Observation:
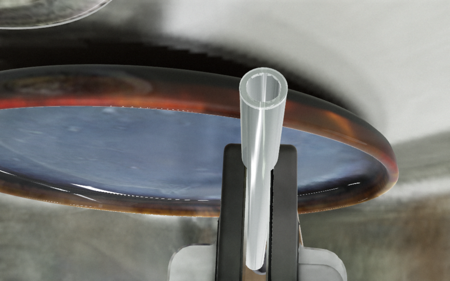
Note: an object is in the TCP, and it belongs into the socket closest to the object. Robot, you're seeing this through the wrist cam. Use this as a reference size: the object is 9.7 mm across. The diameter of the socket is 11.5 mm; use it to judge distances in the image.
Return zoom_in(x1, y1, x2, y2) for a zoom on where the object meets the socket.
zoom_in(220, 181, 320, 281)
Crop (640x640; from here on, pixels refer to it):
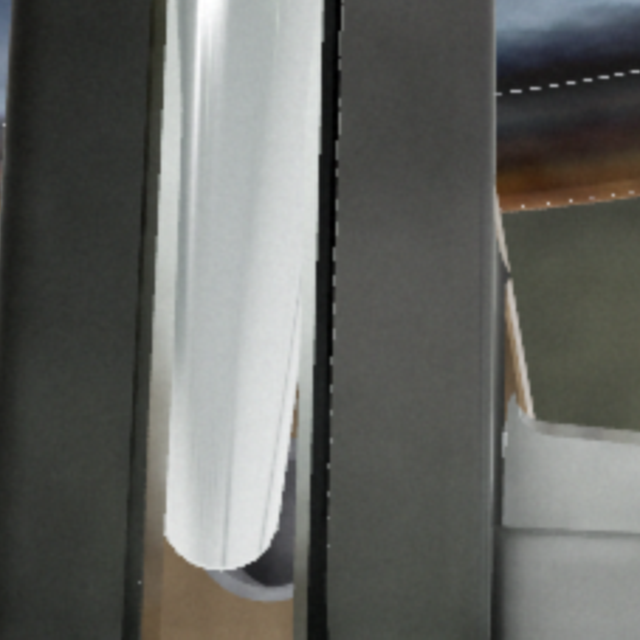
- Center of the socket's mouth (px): (266, 516)
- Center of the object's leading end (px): (219, 509)
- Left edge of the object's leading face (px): (159, 508)
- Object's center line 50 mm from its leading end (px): (228, 344)
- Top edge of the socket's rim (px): (265, 446)
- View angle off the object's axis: 12.2°
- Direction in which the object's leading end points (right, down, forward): [0.05, 0.46, 0.89]
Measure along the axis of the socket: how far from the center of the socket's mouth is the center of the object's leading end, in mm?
Unclear from nearly end-on: probably 0 to 26 mm. A side view would help.
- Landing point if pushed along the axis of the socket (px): (232, 514)
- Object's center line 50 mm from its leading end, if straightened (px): (114, 472)
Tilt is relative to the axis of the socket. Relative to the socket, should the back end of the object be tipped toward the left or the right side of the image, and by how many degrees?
Toward the left side, 8.6 degrees
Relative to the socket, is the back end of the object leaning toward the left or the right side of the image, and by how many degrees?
Toward the right side, 8.6 degrees
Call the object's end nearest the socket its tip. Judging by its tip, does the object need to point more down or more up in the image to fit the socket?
up
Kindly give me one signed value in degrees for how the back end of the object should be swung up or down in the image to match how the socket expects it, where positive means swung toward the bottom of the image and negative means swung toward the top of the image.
+9.5°
